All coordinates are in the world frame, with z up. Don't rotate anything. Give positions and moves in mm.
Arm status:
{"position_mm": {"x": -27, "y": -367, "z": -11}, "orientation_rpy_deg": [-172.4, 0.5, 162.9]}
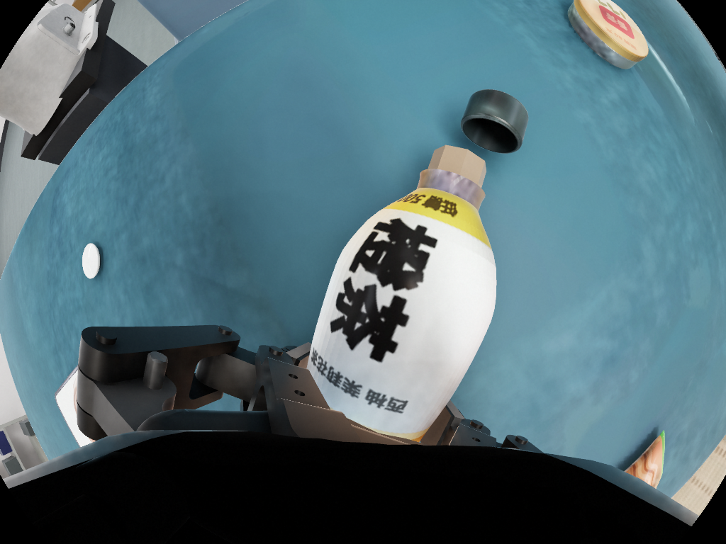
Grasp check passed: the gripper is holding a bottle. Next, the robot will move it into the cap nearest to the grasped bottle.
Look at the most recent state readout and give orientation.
[-172.4, 0.5, 162.9]
